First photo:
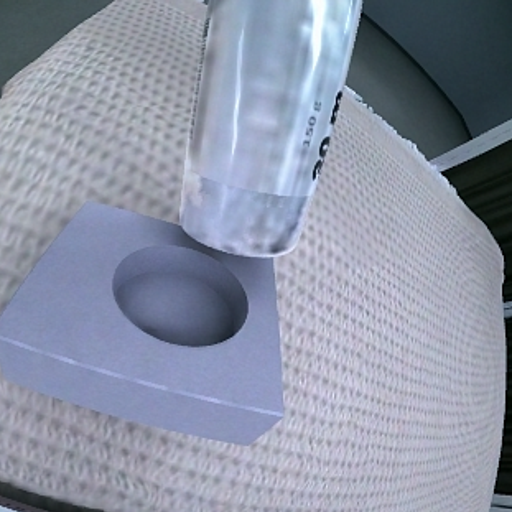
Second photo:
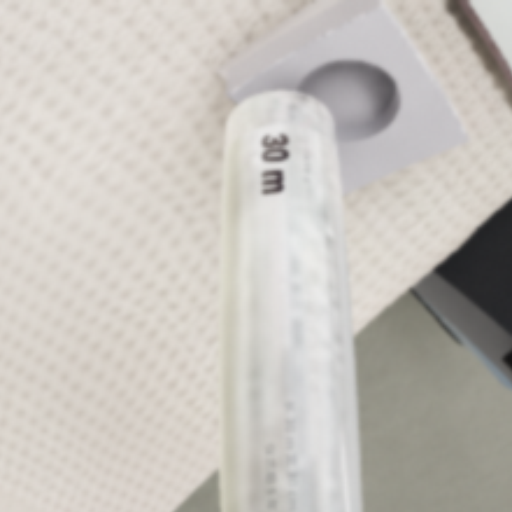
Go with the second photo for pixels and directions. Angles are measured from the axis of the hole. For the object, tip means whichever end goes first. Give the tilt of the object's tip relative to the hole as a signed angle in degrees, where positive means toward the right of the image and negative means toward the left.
+2°

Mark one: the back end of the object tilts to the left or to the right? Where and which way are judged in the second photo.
left

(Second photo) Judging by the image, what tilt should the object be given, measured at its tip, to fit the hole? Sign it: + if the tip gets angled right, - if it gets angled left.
-2°

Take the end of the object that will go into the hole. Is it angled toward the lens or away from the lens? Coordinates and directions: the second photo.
Toward the lens

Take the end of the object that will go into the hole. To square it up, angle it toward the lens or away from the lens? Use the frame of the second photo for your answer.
Away from the lens

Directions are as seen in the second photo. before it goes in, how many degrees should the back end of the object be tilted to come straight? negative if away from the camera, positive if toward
+12°

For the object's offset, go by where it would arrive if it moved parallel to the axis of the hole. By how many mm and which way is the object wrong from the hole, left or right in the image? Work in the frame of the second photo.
24.5 mm left
